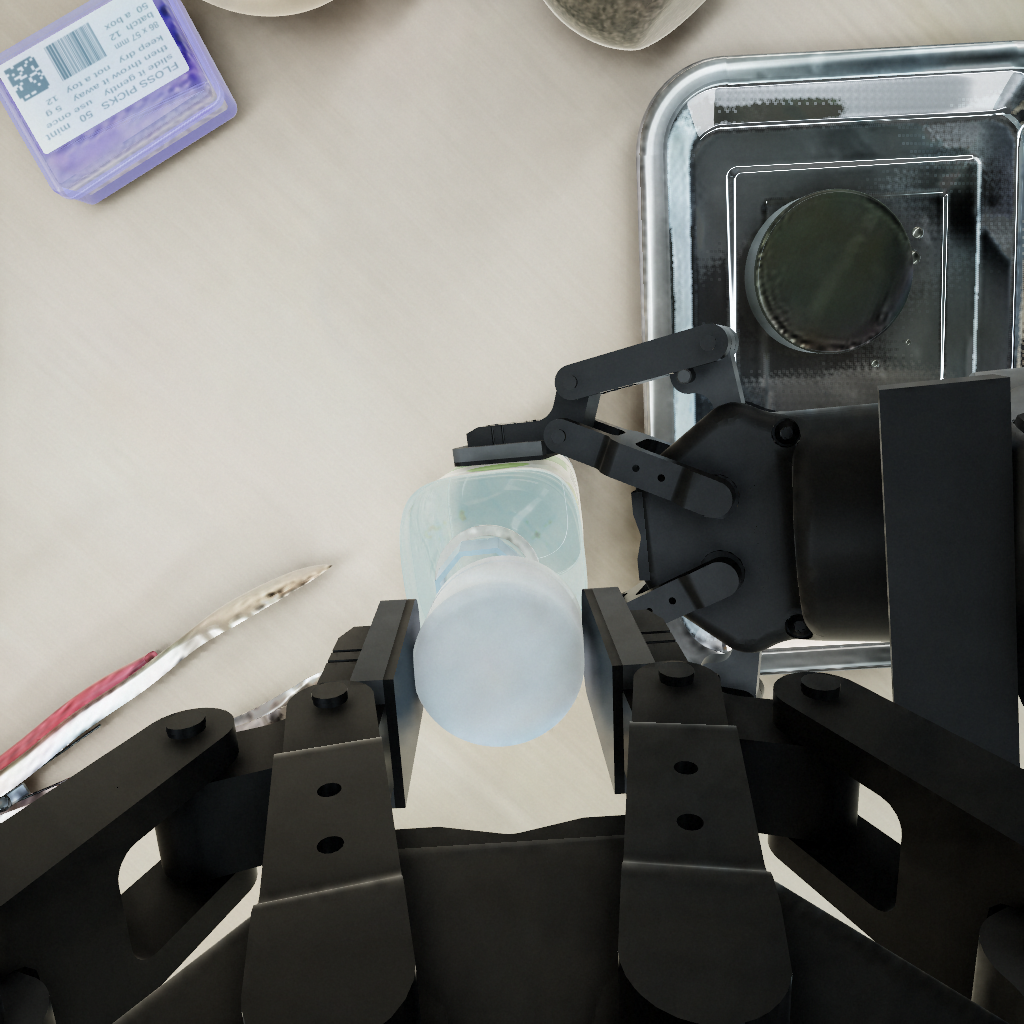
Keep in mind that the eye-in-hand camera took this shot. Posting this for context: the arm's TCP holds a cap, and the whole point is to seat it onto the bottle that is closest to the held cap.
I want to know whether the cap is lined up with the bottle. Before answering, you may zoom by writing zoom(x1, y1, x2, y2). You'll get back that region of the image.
zoom(350, 460, 680, 790)
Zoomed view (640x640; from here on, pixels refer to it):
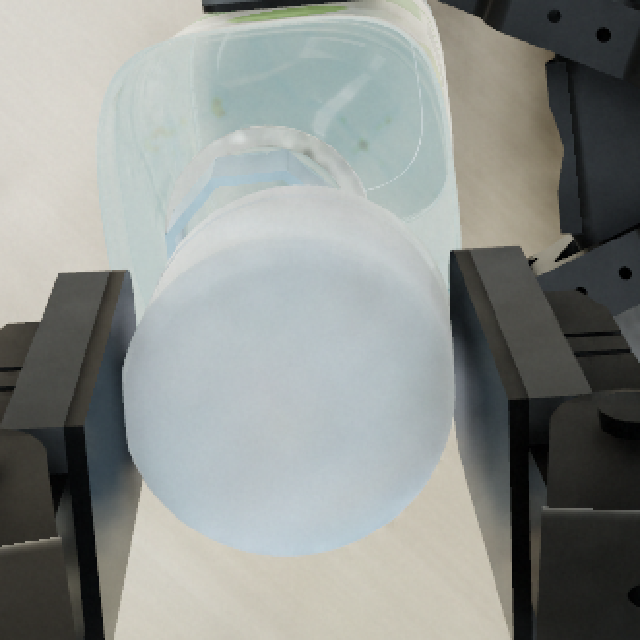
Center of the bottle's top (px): (259, 262)
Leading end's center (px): (301, 331)
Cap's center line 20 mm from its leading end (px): (305, 402)
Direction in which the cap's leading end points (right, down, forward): [-0.03, -0.18, 0.98]
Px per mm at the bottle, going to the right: 7.0
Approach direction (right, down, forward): [-0.02, -0.14, 0.99]
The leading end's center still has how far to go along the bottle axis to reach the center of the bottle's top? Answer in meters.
Hard to tell from nearly end-on: roughly 0.0510 to 0.0740 m. A side view would settle it.
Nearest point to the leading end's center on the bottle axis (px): (251, 394)
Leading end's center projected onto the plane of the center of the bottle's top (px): (296, 215)
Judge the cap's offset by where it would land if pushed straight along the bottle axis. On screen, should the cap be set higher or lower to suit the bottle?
lower
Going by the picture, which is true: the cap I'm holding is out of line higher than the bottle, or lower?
higher
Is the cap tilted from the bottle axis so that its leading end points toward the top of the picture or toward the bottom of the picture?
Up
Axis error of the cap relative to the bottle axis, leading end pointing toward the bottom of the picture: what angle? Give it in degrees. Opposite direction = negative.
-2
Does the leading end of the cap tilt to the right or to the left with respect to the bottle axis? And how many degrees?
Left, 1°
